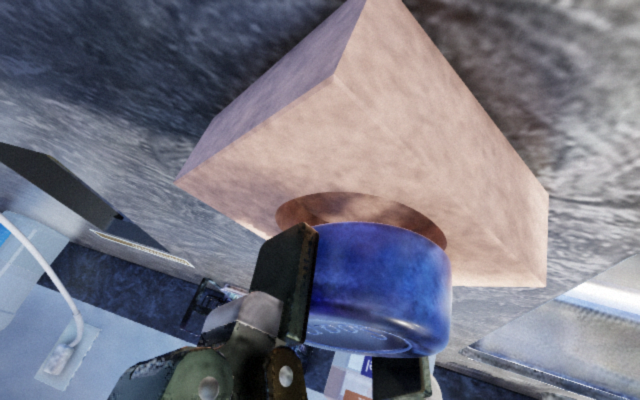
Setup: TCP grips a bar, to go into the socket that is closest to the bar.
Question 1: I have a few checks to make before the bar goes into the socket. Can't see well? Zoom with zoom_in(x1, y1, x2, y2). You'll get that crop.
zoom_in(210, 20, 590, 400)
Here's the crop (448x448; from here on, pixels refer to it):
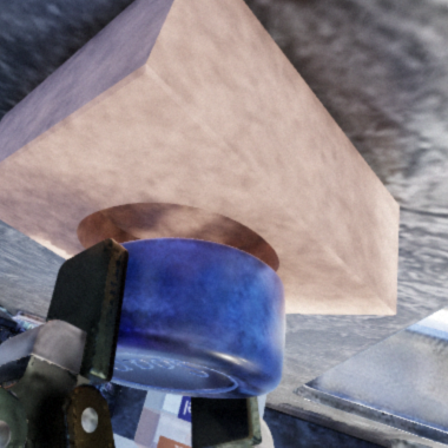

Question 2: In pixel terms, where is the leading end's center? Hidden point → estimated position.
[169, 281]

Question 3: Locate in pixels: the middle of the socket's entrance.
[166, 252]

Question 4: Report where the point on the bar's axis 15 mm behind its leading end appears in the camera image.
[160, 326]

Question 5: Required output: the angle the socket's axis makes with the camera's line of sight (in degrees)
67

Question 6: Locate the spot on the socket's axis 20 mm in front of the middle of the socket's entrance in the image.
[149, 307]

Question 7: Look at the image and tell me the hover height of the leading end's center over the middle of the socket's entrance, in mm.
10.9

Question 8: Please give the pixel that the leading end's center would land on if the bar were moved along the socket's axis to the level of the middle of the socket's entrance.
[178, 252]

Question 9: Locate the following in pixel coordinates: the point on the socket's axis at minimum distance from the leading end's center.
[157, 281]

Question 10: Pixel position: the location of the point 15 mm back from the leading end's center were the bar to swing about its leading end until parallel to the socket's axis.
[155, 326]

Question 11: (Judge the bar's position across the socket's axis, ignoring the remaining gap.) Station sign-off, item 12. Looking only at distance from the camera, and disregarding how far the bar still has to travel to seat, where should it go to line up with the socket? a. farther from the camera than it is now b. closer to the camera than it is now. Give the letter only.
a

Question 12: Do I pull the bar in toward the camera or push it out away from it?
Push it out away from the camera, 3.3 mm.

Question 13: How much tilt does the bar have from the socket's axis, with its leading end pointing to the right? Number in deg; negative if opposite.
-5

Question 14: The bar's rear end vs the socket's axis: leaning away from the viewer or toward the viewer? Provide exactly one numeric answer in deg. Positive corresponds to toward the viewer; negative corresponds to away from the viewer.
4

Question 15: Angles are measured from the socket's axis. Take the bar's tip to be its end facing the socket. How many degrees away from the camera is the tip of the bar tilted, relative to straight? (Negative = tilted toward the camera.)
4°
